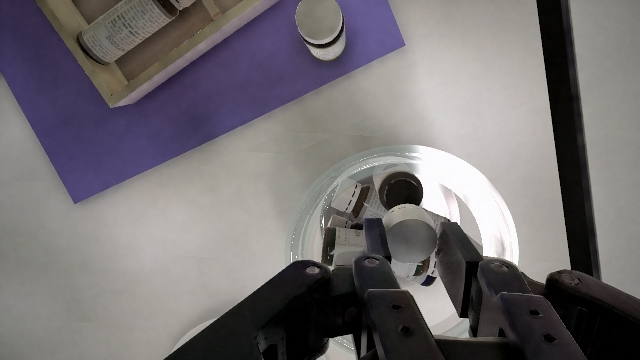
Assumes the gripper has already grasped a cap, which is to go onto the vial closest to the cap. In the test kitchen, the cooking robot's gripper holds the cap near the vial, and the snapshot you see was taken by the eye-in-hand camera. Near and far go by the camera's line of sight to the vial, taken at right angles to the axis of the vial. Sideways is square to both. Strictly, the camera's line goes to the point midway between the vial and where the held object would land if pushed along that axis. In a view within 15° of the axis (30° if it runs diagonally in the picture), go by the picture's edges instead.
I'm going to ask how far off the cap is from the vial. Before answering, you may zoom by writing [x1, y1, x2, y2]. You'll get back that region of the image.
[350, 160, 470, 280]
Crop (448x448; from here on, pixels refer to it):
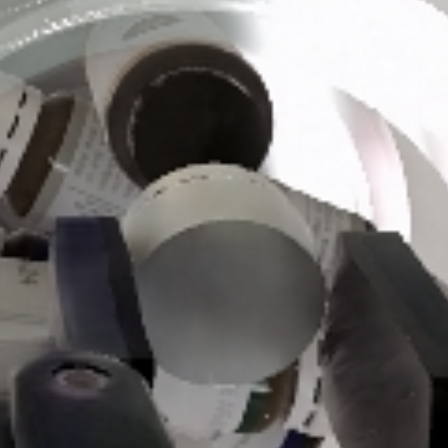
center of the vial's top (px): (198, 139)
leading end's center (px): (208, 243)
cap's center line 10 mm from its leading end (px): (221, 289)
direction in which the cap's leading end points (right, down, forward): [0.06, -0.40, 0.92]
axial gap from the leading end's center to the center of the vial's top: 35.5 mm
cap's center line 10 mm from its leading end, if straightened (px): (221, 270)
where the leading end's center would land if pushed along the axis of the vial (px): (173, 166)
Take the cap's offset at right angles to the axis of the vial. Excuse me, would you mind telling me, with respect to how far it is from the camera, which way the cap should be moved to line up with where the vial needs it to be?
Nearer the camera
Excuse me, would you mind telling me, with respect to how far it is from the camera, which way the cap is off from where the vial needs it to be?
Too far from the camera
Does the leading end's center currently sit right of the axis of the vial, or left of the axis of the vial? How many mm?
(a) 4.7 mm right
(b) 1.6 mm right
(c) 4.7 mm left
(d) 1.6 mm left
c
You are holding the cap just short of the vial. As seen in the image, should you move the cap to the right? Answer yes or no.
Yes
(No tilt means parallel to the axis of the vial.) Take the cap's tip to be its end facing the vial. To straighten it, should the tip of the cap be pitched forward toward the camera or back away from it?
The tip should be pitched back away from the camera.
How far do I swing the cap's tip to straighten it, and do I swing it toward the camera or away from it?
11.3°, away from the camera
